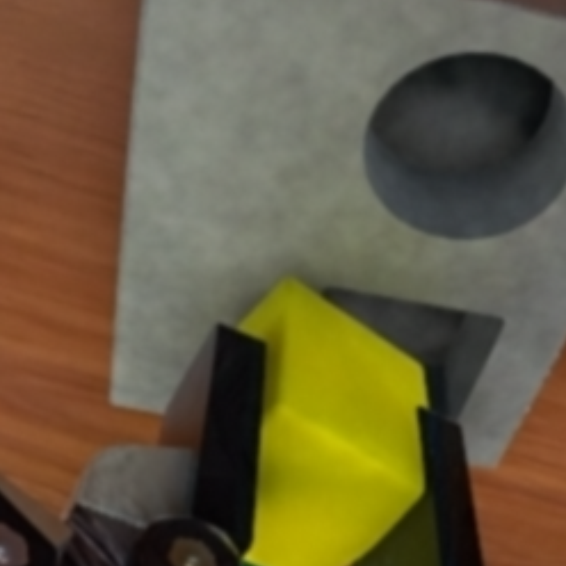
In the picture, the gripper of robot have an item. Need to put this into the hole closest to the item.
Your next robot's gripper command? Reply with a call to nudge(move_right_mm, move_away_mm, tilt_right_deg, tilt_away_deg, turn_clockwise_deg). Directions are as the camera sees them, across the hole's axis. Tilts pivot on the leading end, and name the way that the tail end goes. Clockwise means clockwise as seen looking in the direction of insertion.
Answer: nudge(14.9, 0.4, -2, 6, -27)

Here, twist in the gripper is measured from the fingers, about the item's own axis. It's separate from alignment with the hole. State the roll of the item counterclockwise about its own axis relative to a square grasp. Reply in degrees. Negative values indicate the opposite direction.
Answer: -10

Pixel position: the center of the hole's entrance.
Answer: (391, 369)

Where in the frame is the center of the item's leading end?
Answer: (301, 374)

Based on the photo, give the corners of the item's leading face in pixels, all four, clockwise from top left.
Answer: (287, 270), (425, 364), (312, 460), (180, 382)

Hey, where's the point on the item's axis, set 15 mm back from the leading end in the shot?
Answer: (298, 438)

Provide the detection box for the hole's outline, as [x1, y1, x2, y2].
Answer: [286, 284, 507, 438]

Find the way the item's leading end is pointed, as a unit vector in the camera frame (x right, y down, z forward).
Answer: [0.08, -0.55, 0.83]

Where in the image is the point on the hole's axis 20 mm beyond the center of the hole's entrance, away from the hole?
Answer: (394, 464)

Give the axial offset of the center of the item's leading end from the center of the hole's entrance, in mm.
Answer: 1.9

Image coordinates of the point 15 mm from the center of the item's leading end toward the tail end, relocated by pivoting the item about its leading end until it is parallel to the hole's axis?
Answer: (295, 444)

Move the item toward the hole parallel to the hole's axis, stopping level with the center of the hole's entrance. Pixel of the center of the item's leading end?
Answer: (301, 366)
